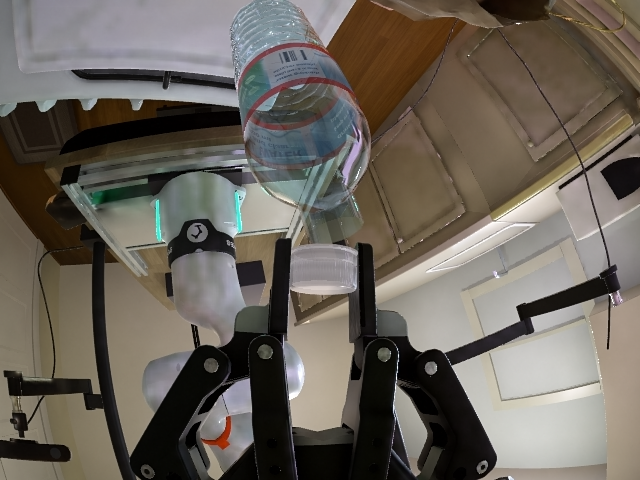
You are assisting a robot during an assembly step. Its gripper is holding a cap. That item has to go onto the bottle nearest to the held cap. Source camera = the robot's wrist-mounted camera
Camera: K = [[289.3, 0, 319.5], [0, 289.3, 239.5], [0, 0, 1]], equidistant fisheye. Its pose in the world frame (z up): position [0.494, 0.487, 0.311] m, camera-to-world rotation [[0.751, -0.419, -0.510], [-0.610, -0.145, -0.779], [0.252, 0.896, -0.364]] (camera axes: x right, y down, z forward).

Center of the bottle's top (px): [335, 231]
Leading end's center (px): [323, 253]
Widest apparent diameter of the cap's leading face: 70 px
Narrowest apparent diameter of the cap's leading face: 19 px
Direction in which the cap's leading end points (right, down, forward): [0.02, -0.95, 0.31]
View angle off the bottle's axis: 68 degrees
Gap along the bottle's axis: 8.2 mm
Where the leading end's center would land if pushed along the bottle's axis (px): [318, 235]
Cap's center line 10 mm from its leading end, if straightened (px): [329, 277]
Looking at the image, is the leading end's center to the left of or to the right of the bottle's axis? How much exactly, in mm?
7.5 mm left
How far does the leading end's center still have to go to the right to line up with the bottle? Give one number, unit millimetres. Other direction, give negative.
7.5
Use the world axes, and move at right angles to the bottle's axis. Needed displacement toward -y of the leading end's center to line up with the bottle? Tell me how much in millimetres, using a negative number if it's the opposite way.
4.8
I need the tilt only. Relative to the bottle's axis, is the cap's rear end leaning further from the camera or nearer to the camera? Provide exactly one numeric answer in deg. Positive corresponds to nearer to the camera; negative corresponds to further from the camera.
-2
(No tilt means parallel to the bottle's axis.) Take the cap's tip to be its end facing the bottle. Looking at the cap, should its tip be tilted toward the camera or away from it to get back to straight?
away
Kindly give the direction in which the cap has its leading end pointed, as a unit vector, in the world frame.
[0.25, -0.12, -0.96]
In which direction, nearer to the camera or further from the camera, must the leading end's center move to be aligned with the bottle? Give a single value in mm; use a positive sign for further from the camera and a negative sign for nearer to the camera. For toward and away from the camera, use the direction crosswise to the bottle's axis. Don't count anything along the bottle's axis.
1.1
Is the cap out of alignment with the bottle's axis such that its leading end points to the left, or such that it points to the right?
Right
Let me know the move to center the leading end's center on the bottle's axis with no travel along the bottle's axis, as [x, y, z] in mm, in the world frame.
[5.8, -4.8, 0.0]
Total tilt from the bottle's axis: 16 degrees
